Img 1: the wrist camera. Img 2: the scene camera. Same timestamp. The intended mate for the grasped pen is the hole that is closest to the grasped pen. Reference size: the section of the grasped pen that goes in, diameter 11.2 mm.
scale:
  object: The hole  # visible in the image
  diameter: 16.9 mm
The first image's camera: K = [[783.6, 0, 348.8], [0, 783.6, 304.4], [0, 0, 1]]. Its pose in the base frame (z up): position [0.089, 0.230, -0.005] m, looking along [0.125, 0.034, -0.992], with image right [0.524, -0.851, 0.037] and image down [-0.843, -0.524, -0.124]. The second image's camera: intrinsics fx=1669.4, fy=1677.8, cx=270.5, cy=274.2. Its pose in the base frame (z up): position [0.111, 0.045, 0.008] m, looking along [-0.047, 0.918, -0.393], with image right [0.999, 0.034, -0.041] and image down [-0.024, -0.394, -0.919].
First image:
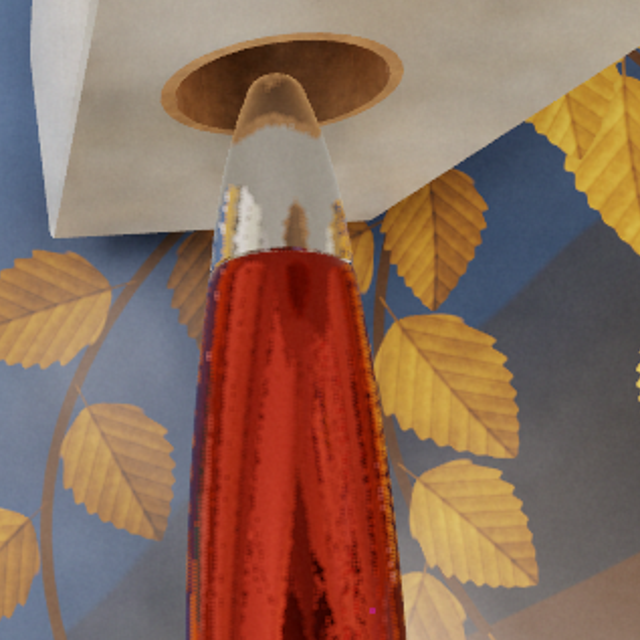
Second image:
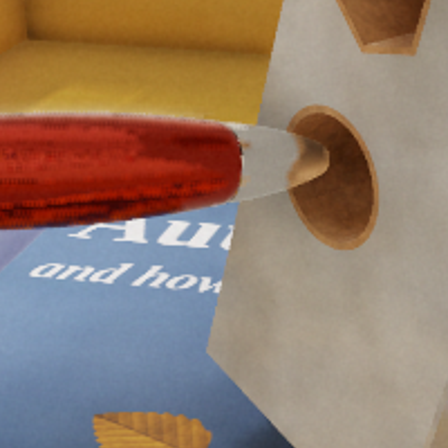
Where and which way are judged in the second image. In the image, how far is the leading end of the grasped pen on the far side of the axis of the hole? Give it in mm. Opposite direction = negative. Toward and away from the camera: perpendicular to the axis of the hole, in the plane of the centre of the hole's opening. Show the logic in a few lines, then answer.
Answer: The second image: leading end at (322, 158), hole at (329, 178)
The first image: leading end at (275, 86), hole at (284, 91)
Let g be the gap along the axis, d the offset away from the second image's camera, and s the offset downward in the second image
s ≈ -2.6 mm
In the second image it looks 0.1 mm out along the axis: 0.8 g + 0.6 d = 0.1
In the first image it looks -0.5 mm across the axis (right is positive): -0.91 d + 0.41 s = -0.5
Solving: g = 0.6 mm, d = -0.6 mm
Answer: -0.6
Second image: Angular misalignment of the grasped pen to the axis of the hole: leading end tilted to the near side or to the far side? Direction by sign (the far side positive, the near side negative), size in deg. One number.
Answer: -1
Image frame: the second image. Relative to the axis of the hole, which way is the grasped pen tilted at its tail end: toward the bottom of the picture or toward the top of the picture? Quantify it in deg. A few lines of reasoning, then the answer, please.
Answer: Leading end at (322, 158)
30 mm back along its center line: (112, 167)
If it were straight, that would be at (125, 219)
The difference has a component of 53.4 px toward the top of the picture
At about 8.64 px/mm, that's 53.4 / 8.64 = 6.2 mm
Its tail end leans asin(6.2 / 30) = 12° that way, so its leading end points toward the bottom of the picture
Answer: 12° up
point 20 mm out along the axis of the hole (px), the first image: (322, 343)
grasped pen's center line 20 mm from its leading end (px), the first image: (285, 344)
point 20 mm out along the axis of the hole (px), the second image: (202, 218)
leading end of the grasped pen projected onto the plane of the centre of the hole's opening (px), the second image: (325, 157)
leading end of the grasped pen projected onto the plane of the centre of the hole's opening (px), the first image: (274, 78)
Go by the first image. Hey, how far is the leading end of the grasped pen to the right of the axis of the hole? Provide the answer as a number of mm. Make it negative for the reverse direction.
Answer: -0.6
